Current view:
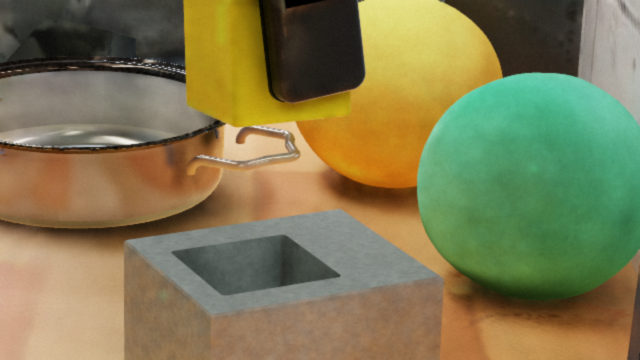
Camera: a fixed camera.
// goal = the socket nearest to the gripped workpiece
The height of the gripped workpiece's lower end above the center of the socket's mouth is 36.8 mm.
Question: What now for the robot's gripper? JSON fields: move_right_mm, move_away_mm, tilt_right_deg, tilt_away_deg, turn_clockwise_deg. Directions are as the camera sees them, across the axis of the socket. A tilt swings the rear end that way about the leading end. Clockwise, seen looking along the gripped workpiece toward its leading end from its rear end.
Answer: {"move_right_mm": -2.3, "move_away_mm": -2.1, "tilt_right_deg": 2, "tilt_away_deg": -6, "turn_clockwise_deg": -2}
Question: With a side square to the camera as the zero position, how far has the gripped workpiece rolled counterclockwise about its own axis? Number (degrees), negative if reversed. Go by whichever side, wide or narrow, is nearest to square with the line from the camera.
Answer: +24
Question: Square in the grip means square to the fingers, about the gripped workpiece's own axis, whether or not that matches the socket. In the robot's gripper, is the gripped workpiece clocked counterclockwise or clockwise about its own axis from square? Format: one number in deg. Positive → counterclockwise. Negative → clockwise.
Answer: -3
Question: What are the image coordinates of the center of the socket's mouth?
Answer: (254, 263)
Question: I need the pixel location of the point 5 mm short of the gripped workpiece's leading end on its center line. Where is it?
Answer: (267, 90)
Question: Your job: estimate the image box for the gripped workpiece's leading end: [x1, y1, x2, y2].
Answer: [185, 95, 352, 128]
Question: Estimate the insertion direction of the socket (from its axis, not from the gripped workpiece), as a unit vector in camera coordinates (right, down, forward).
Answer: [-0.03, 0.95, 0.32]
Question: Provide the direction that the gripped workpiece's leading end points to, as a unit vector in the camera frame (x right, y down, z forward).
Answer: [0.01, 0.97, 0.22]
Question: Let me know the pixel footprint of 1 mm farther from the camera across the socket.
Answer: 1.5
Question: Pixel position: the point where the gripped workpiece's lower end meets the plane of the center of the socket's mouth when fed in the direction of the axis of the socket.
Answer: (264, 260)
